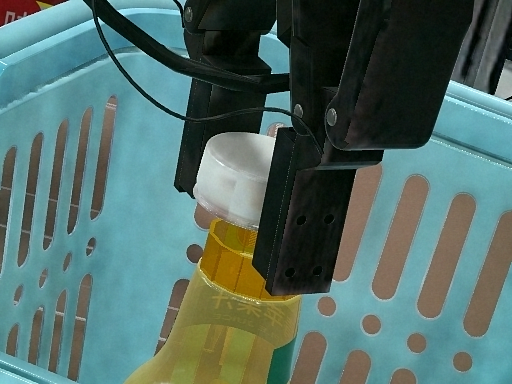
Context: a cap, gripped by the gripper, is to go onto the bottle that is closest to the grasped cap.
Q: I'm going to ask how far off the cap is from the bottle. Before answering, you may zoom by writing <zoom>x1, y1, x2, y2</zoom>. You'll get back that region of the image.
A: <zoom>120, 90, 350, 320</zoom>
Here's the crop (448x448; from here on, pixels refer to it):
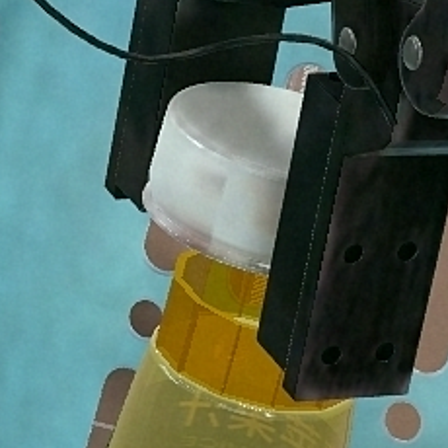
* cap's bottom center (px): (261, 226)
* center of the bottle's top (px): (274, 291)
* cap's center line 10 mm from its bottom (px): (277, 169)
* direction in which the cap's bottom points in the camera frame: [-0.25, 0.90, 0.37]
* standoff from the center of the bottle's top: 8.3 mm
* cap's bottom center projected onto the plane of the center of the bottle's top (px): (248, 272)

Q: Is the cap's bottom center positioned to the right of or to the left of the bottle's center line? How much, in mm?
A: 4.7 mm left

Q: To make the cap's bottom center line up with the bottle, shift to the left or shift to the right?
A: right

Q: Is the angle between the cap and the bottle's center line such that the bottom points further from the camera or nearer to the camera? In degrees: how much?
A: 1 degree nearer

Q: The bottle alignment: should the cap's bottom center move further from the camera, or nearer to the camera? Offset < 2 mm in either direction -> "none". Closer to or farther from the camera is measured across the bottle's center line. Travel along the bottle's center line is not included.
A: nearer
